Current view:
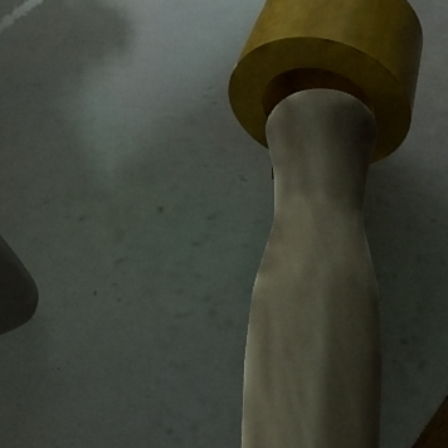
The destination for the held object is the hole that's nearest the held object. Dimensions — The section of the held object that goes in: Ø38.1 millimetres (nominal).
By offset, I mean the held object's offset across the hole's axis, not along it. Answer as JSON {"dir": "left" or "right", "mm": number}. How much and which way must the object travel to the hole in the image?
{"dir": "left", "mm": 2.4}
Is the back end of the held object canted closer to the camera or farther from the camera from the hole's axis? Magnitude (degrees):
3° farther
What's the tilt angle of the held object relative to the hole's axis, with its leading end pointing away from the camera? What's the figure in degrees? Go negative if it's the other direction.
-3
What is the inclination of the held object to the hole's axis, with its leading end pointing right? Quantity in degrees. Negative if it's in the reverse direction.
-11
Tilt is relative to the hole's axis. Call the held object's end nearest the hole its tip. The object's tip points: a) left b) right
a
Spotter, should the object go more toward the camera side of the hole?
No
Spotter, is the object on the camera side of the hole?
Yes
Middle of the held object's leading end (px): (322,118)
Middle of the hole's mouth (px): (317,110)
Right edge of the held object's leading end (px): (370,126)
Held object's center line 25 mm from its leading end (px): (320,177)
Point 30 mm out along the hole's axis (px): (300,169)
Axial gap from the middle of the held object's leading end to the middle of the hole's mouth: 13.6 mm
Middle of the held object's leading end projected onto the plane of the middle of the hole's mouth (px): (329,93)
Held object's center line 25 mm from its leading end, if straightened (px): (306,172)
